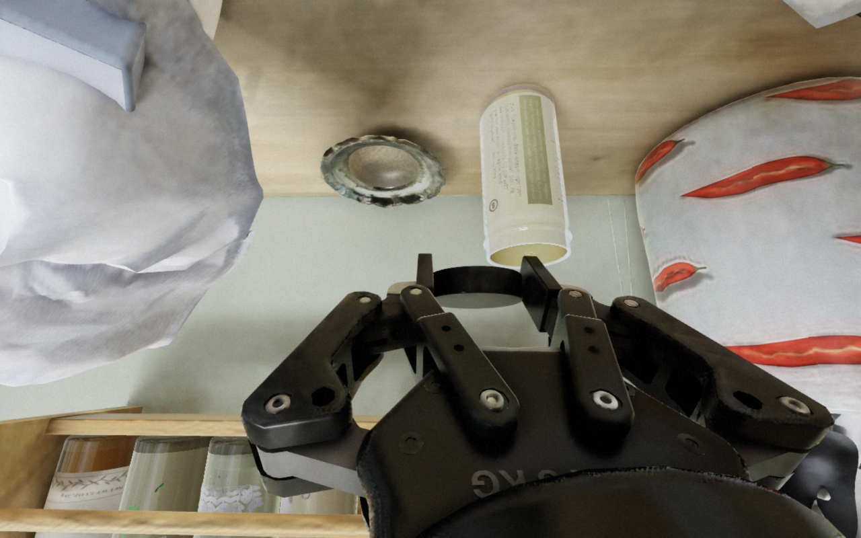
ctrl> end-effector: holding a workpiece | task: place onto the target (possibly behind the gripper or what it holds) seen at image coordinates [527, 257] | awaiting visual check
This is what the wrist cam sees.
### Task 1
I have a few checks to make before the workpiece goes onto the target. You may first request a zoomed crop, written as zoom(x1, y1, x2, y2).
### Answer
zoom(300, 60, 670, 430)
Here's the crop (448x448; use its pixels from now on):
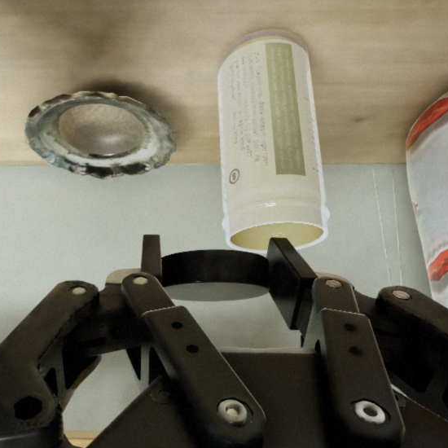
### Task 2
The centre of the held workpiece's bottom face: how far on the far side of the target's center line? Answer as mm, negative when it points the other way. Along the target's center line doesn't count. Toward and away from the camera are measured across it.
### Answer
-9
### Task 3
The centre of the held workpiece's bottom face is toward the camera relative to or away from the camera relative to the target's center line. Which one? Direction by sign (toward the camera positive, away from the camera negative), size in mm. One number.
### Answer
9
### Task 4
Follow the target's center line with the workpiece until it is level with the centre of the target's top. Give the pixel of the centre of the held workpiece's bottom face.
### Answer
[209, 237]
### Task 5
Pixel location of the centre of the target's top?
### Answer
[275, 239]
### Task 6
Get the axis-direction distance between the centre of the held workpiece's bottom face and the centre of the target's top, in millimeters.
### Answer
13
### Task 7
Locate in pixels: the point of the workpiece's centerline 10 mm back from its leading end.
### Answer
[210, 286]
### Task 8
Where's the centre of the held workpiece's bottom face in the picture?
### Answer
[210, 264]
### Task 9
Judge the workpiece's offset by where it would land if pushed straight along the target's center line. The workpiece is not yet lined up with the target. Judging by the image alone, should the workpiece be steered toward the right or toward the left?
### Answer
Toward the right
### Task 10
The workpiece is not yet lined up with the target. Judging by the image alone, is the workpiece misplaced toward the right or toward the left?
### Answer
Toward the left
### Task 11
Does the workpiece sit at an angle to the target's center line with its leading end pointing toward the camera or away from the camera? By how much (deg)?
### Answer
1° toward
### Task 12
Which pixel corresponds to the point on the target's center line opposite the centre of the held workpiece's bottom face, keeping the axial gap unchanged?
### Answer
[277, 266]
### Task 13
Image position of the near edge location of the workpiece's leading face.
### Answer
[204, 249]
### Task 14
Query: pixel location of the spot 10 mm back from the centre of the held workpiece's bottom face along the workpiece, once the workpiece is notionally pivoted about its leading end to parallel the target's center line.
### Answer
[211, 286]
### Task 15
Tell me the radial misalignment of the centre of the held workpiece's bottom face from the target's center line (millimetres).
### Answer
31
